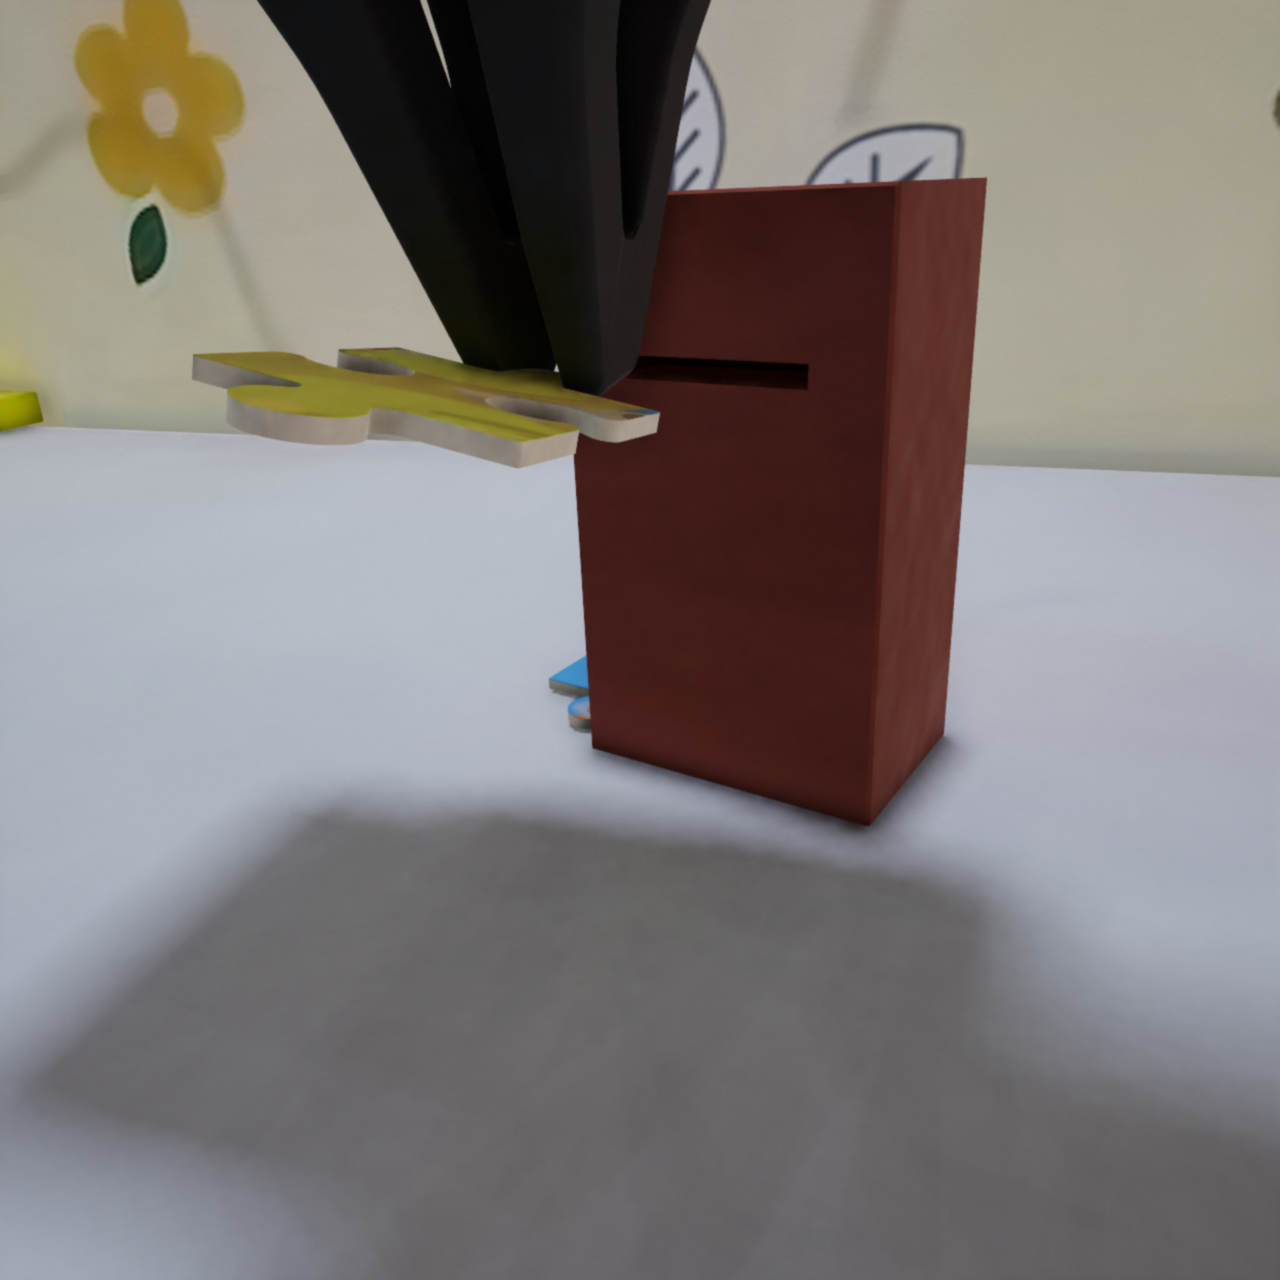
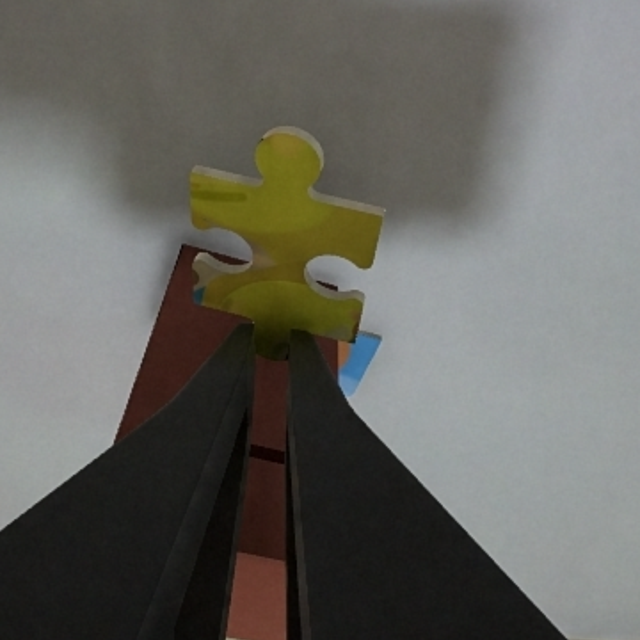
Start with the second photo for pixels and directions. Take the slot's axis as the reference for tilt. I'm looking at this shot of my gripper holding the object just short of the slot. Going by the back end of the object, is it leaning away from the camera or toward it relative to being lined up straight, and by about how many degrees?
Toward the camera, 9°

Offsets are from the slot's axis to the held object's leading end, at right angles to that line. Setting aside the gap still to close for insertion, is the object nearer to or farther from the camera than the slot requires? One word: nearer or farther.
nearer

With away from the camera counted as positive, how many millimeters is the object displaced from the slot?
-4 mm

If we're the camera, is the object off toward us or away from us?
toward us

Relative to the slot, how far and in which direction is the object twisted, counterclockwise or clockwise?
It's twisted 10° clockwise.

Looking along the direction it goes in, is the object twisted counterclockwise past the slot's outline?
No.

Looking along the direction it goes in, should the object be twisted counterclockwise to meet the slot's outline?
Yes.

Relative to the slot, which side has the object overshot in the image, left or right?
Left

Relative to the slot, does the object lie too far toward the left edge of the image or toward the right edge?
It lies too far toward the left edge.

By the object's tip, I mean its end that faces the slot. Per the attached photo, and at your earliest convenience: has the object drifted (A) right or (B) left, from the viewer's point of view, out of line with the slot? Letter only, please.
B

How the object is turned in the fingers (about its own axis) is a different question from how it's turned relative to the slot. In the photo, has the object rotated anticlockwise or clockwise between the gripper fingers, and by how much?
It has rotated 13° clockwise between the fingers.

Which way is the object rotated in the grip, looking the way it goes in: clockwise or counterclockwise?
clockwise

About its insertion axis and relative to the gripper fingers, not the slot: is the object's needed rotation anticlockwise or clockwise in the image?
anticlockwise

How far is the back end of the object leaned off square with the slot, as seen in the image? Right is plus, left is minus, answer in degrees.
-11°
